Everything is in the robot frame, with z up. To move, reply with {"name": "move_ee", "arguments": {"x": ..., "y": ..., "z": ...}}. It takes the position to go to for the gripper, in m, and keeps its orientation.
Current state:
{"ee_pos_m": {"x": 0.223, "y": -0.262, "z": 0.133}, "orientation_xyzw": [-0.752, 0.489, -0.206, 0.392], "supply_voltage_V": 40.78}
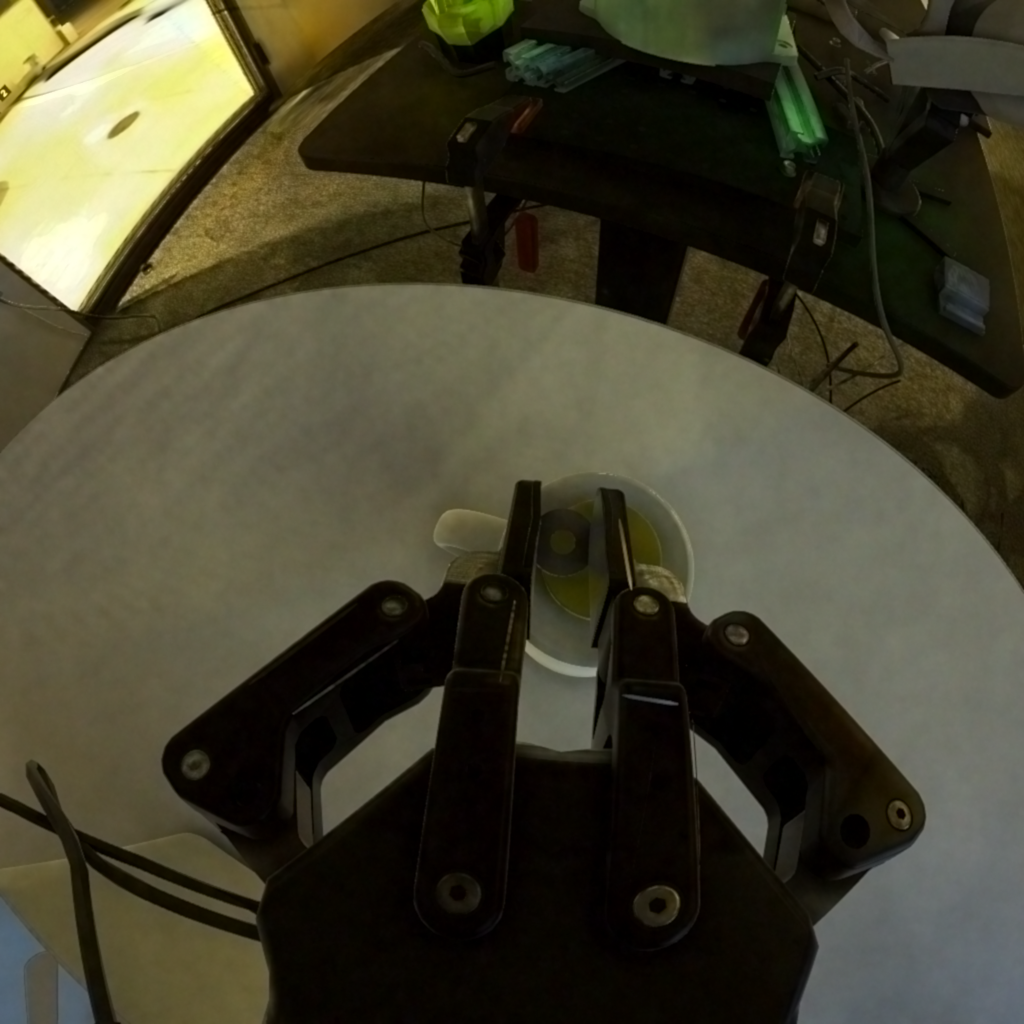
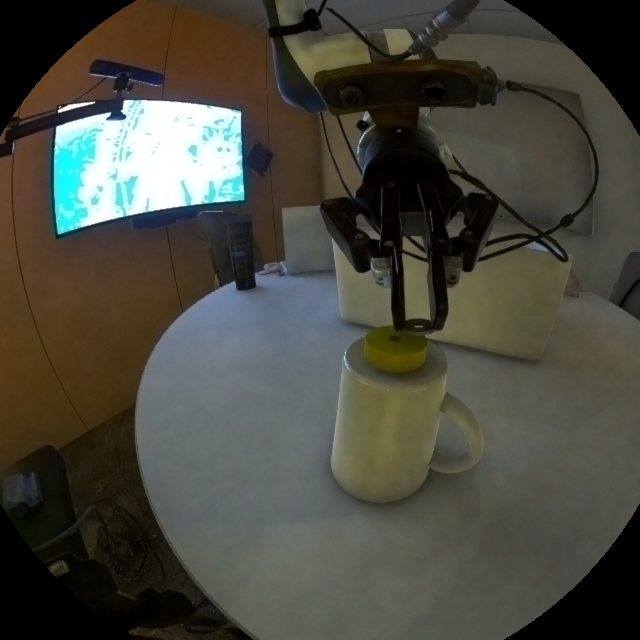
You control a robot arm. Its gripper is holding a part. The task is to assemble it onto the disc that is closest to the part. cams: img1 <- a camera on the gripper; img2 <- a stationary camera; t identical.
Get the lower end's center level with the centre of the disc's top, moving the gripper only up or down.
{"name": "move_ee", "arguments": {"x": 0.223, "y": -0.262, "z": 0.125}}
